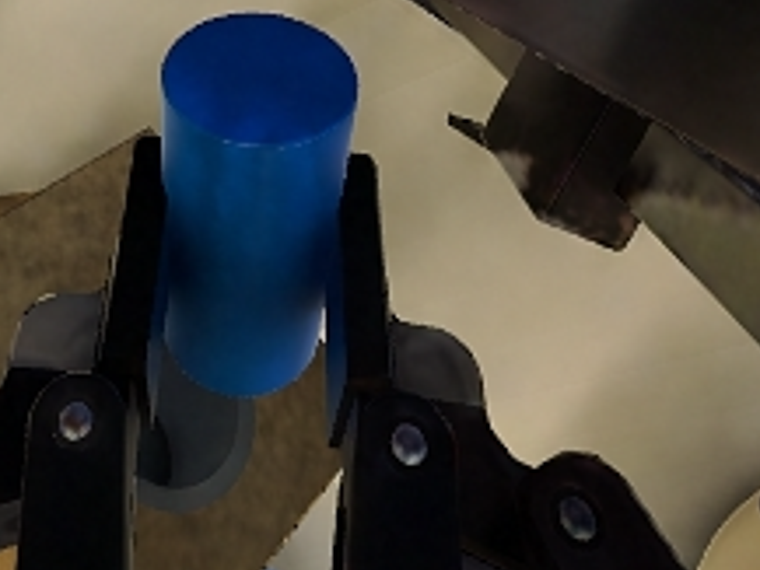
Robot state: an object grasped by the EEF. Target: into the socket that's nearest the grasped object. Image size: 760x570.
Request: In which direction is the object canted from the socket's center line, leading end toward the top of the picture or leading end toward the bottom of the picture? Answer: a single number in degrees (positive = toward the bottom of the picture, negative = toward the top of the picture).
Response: 22
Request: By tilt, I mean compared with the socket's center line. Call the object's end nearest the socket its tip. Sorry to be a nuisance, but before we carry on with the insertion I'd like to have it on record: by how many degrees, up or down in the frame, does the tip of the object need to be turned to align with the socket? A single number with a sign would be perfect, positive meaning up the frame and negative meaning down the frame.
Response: +22°
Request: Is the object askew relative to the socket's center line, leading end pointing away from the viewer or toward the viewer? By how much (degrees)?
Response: away, 11 degrees
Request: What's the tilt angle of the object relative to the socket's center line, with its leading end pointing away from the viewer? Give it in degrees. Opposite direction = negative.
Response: 11
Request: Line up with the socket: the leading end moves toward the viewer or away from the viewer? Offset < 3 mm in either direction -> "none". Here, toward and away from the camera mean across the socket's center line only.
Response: none
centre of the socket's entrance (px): (169, 398)
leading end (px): (240, 319)
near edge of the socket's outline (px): (114, 452)
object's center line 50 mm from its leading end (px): (254, 120)
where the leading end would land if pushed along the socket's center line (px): (169, 388)
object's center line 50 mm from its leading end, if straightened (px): (387, 177)
